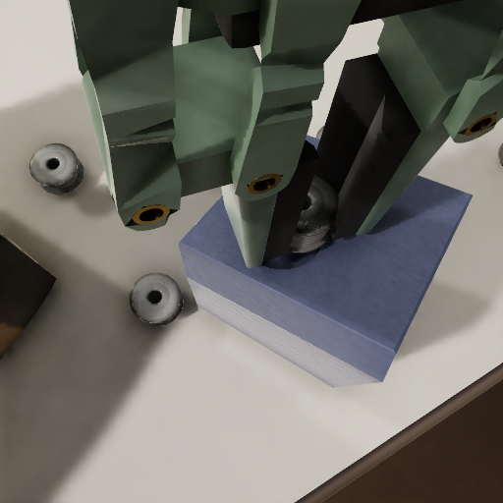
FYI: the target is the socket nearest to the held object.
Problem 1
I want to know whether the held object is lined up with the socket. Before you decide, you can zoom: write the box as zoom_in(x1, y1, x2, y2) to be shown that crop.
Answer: zoom_in(210, 140, 380, 310)
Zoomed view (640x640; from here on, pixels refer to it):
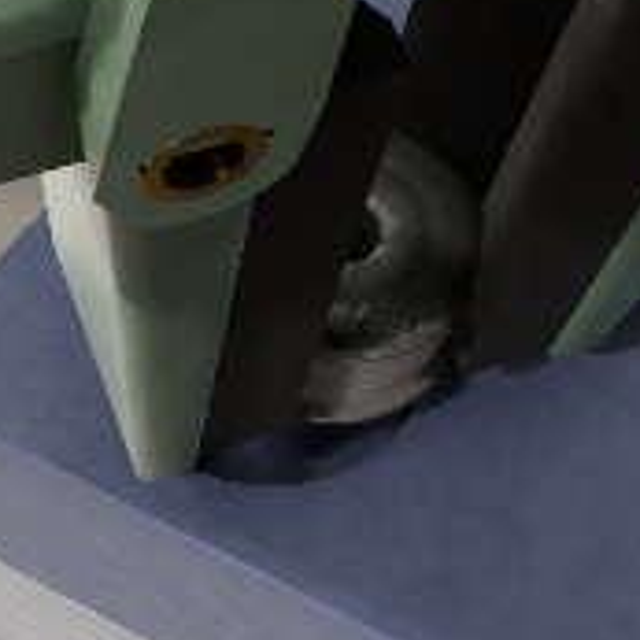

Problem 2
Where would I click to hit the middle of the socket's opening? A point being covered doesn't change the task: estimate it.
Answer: [268, 361]

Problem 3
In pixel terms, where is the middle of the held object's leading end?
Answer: [325, 306]

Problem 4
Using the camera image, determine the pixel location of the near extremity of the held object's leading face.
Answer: [318, 427]

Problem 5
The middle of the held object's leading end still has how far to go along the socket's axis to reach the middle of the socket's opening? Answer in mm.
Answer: 4.5 mm

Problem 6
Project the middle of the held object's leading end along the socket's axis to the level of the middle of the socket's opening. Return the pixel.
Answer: [323, 342]

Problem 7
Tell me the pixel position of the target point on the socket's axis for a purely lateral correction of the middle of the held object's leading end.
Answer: [269, 325]

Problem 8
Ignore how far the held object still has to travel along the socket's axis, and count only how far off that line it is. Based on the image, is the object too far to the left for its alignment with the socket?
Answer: No

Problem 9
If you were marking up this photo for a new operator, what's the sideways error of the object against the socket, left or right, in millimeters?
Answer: Right, 4.5 mm

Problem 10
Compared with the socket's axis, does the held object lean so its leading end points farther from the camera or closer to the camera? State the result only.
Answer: farther

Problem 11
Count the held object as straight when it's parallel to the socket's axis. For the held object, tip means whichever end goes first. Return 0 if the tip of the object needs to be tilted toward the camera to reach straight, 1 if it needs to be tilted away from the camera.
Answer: 0

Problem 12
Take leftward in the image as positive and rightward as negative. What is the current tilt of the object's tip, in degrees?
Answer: 4°

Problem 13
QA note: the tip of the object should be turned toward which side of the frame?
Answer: Right

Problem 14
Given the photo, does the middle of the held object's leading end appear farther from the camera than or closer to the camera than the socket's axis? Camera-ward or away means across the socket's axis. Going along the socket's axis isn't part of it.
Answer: farther

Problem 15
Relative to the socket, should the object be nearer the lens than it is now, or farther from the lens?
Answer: Nearer
